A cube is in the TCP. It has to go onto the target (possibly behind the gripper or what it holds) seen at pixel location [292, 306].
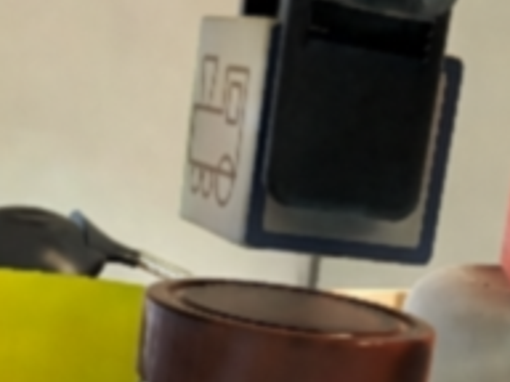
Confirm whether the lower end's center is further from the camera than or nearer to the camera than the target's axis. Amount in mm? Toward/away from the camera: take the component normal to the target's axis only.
Unclear from this view: probably between 2.0 mm further and 12.0 mm further. I'd look again from closer, or from another side.
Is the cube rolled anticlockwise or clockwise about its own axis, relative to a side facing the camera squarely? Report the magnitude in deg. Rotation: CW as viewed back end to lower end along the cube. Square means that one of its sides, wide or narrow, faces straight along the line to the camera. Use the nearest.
Anticlockwise, 24.0°
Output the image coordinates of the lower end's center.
(299, 242)
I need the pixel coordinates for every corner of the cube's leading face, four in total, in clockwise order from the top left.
(173, 216), (347, 236), (432, 268), (240, 249)
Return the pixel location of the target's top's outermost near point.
(288, 334)
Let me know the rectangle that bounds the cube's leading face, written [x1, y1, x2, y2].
[173, 216, 432, 268]
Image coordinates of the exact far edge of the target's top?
(295, 284)
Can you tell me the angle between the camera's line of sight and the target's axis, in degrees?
80.3°
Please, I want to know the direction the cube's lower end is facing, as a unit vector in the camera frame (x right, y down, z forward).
[-0.16, 0.95, 0.27]
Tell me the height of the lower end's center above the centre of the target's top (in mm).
8.9 mm
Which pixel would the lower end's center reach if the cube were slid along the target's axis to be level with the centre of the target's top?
(291, 300)
